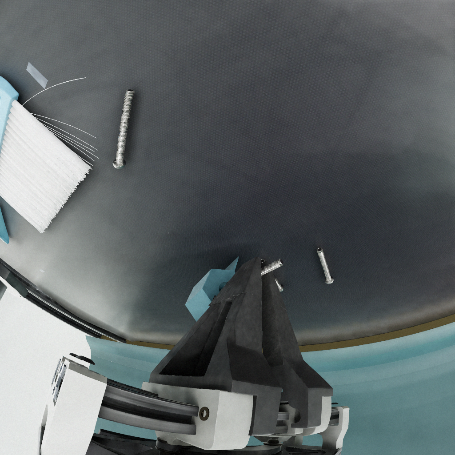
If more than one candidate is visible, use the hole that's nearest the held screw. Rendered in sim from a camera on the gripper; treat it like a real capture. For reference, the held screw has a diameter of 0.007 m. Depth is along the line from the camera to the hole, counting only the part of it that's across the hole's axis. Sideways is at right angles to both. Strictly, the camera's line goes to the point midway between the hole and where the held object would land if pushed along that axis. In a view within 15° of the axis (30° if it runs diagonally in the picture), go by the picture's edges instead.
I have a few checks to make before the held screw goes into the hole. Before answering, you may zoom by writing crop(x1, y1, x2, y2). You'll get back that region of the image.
crop(180, 240, 280, 340)
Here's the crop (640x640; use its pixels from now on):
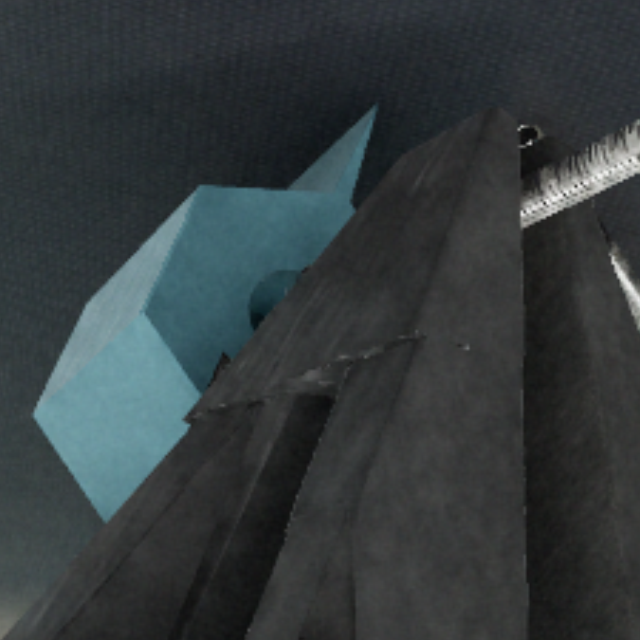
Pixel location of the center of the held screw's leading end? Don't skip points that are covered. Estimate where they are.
(304, 305)
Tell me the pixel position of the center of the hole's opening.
(295, 316)
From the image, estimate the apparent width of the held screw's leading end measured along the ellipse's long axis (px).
71 px
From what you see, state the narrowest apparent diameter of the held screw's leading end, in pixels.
49 px
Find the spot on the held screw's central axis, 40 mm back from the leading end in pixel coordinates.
(627, 151)
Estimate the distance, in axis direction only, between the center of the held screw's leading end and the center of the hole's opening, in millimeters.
2.7 mm
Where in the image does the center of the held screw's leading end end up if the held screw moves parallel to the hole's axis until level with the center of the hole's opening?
(292, 315)
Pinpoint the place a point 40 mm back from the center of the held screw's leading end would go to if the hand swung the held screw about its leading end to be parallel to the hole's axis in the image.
(530, 126)
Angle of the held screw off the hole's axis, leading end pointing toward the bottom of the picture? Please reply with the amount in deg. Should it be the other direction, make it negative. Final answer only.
-10
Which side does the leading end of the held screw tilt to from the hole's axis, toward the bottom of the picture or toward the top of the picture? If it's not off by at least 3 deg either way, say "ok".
Up
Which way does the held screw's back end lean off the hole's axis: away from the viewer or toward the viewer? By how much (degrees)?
Away, 12 deg
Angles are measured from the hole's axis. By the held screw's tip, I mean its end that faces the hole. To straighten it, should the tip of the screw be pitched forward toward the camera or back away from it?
The tip should be pitched back away from the camera.
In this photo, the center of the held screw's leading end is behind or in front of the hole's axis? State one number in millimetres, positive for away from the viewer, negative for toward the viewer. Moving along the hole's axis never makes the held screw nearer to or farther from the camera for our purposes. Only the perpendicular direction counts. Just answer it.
-0.2
